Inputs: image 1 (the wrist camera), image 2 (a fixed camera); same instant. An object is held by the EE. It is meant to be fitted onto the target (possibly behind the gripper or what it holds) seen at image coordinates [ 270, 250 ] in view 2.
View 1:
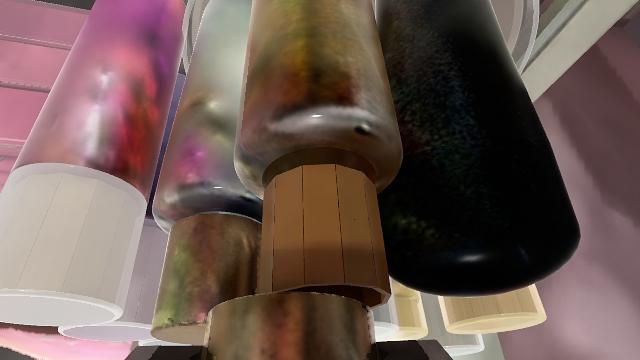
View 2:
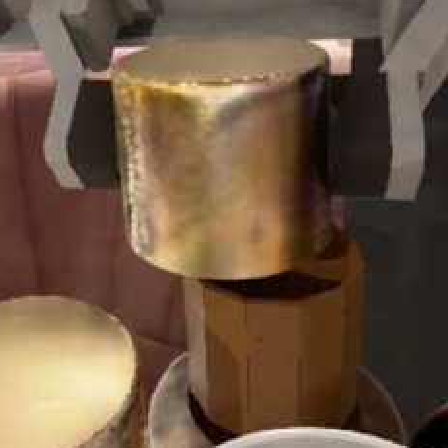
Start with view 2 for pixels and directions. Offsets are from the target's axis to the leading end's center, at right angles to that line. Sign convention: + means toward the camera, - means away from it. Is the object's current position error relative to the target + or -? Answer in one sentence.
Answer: The error is -.
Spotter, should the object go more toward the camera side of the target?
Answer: Yes
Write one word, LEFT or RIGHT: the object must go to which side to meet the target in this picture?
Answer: RIGHT
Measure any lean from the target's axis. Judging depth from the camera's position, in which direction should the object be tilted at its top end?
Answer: Toward the camera's position
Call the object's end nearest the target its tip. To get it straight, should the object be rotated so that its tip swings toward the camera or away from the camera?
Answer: Away from the camera
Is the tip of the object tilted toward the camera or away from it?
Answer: toward
